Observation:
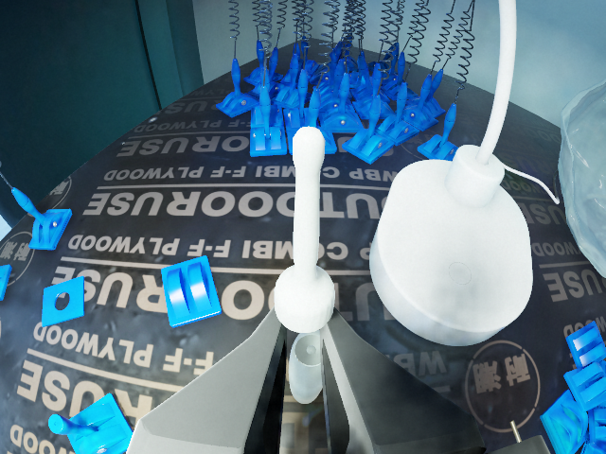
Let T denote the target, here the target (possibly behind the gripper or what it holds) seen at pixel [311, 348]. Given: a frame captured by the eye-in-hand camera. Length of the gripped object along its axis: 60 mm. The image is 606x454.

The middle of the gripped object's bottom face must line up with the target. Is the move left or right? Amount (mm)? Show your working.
Leading end at x=304, y=306, target at x=311, y=348
Gap along the axis ≈ 35.1 mm
Pushed straight on, it lands at x=301, y=340
Its miss has a component of 10.7 px left
Scale that way ≈ 2.46 px/mm
Offset = 10.7 / 2.46 = 4.3 mm
Answer: Right, 4.3 mm
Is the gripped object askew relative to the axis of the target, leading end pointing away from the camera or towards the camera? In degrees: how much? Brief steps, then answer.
If it were straight, the gripped object would be seen about 24° from end-on
It's seen about 26° from end-on
Its back end leans 26 - 24 = 2° away from the camera, so its leading end points towards the camera
Answer: Towards, 2 degrees
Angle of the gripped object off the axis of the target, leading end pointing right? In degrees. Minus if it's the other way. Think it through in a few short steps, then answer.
Leading end at x=304, y=306
50 mm back along its center line: x=307, y=180
If it were straight, that would be at x=312, y=186
The difference has a component of 5.3 px left
At about 5.67 px/mm, that's 5.3 / 5.67 = 0.9 mm
Its back end leans asin(0.9 / 50) = 1° that way, so its leading end points right
Answer: 1
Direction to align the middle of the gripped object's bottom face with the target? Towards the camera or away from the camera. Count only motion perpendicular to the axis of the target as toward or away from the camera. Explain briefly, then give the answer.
Leading end at x=304, y=306, target at x=311, y=348
Gap along the axis ≈ 35.1 mm
Pushed straight on, it lands at x=301, y=340
Its miss has a component of 6.8 px away from the camera
Scale that way ≈ 2.3 px/mm
Offset = 6.8 / 2.3 = 3.0 mm
Answer: Towards
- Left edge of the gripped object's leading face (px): x=274, y=302
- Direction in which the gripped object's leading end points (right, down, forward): [-0.01, 0.65, 0.76]
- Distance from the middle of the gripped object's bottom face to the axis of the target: 5.3 mm
